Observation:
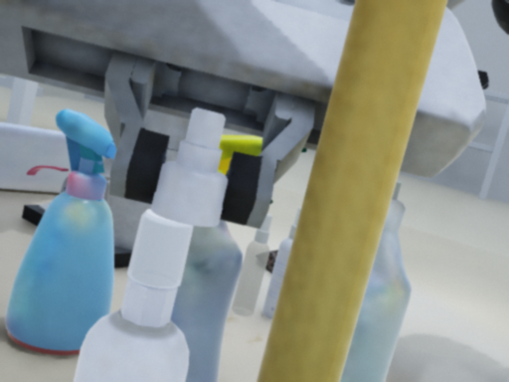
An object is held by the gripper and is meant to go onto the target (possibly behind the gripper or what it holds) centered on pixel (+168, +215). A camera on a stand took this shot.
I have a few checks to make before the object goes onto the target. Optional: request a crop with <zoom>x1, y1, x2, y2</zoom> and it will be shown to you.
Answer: <zoom>70, 100, 300, 330</zoom>
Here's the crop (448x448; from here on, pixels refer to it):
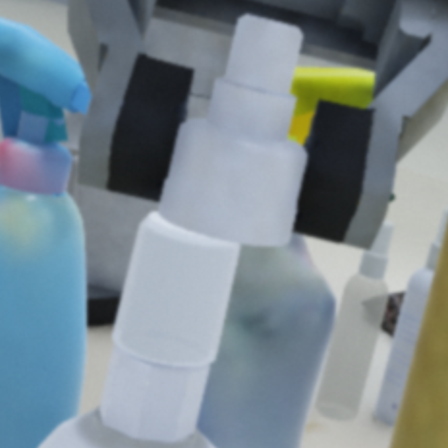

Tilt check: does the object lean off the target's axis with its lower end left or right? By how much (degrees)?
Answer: 0 degrees

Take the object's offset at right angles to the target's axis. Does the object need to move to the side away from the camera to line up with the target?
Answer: Yes

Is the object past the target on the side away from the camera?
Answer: No

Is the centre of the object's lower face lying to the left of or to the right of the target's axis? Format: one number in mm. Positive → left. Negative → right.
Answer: -5

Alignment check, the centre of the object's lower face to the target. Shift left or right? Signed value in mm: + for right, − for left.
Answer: -5
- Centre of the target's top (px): (192, 224)
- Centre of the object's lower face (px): (224, 225)
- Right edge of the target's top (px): (240, 235)
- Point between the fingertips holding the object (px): (228, 206)
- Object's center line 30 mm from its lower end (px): (266, 45)
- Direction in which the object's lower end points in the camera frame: [-0.24, 0.96, 0.14]
